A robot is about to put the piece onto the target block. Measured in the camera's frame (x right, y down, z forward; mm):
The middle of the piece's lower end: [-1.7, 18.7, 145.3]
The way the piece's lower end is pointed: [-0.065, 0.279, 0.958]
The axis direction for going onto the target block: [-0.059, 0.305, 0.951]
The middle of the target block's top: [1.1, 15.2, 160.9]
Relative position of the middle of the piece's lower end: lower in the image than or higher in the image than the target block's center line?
lower

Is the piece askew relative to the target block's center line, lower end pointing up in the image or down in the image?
up

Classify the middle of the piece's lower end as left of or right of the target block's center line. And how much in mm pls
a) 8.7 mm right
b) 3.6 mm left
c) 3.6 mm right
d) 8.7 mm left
b
